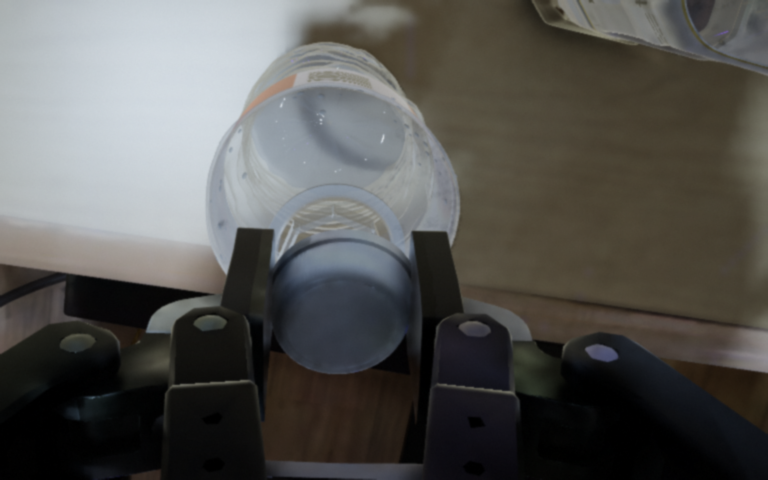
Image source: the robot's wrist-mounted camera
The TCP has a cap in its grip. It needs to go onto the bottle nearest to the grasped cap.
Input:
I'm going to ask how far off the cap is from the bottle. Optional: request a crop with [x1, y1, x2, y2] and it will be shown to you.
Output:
[220, 130, 480, 390]
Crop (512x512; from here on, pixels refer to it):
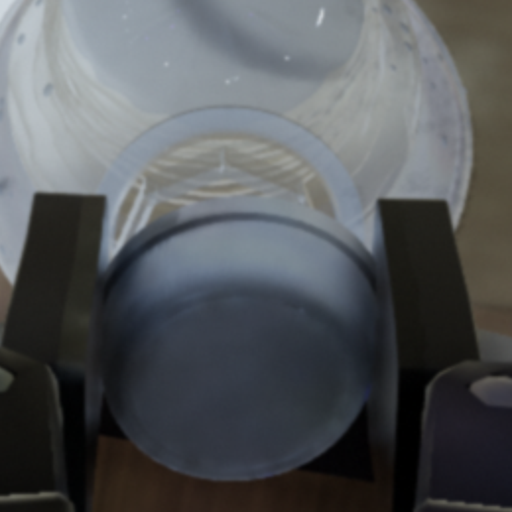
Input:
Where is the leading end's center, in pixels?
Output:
(240, 311)
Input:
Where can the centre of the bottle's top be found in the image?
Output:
(224, 273)
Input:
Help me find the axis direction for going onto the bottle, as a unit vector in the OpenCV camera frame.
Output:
[-0.07, -0.29, 0.96]
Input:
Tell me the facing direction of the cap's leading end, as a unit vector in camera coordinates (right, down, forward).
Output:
[-0.04, -0.53, 0.84]
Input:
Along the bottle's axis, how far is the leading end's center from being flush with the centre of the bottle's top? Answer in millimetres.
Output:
11.8 mm
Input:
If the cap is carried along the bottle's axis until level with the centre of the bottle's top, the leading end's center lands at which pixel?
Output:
(238, 274)
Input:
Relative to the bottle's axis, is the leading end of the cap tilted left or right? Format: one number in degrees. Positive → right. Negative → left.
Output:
2.1
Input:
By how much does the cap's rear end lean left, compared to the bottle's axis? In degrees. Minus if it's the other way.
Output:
2.1
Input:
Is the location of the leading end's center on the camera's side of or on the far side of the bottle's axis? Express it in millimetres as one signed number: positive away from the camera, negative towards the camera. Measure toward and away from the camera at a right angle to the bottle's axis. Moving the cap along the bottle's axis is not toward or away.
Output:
0.2
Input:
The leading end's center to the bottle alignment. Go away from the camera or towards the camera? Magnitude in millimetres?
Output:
Towards, 0.2 mm
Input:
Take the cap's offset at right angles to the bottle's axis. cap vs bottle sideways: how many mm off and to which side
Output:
1.5 mm, right
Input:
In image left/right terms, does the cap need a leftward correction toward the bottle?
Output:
Yes
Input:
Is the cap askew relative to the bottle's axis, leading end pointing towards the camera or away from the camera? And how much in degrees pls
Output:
Towards, 15.4°
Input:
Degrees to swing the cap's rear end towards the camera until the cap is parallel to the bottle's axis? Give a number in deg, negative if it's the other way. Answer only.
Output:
15.4
